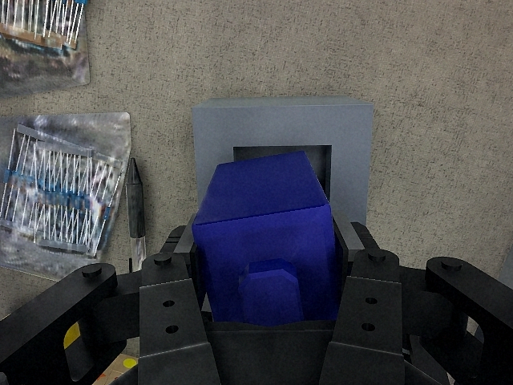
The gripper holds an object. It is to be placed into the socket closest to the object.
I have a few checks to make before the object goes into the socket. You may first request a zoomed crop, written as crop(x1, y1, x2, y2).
crop(160, 120, 420, 380)
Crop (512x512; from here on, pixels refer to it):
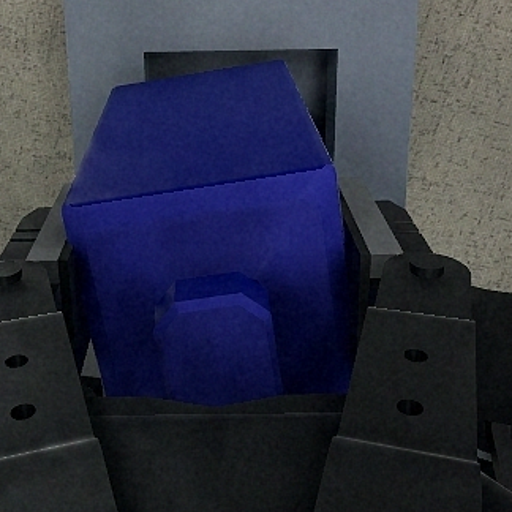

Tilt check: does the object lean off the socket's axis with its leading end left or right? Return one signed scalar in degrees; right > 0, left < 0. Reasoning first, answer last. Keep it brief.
Leading end at x=211, y=154
50 mm back along its center line: x=214, y=237
If it were straight, that would be at x=215, y=230
The difference has a component of 1.5 px left
At about 5.02 px/mm, that's 1.5 / 5.02 = 0.3 mm
Its back end leans asin(0.3 / 50) = 0° that way
Answer: 0

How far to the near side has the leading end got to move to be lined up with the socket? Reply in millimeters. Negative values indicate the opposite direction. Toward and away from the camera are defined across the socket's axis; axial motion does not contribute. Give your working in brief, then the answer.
Leading end at x=211, y=154, socket at x=240, y=143
Gap along the axis ≈ 2.4 mm
Pushed straight in, it lands at x=211, y=151
Its miss has a component of 4.9 px to the far side
Scale that way ≈ 3.64 px/mm
Offset = 4.9 / 3.64 = 1.3 mm
Answer: 1.3

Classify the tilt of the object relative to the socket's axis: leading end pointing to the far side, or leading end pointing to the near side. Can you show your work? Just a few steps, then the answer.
If it were straight, the object would be seen about 18° from end-on
It's seen about 19° from end-on
Its back end leans 19 - 18 = 1° to the far side, so its leading end points to the near side
Answer: near side

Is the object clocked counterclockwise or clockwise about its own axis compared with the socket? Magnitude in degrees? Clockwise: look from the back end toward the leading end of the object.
counterclockwise, 8 degrees

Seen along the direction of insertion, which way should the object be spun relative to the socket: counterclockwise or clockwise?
It should be spun clockwise.

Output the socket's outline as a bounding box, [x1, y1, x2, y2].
[142, 47, 338, 232]

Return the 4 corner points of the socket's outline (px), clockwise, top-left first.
x=142, y=51, x=338, y=47, x=332, y=229, x=149, y=232

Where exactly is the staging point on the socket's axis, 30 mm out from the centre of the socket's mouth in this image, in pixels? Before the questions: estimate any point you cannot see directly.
x=247, y=181

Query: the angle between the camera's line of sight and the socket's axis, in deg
17 degrees

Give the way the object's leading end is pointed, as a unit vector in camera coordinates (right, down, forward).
[0.01, -0.32, 0.95]

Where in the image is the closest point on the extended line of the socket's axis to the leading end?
x=241, y=145
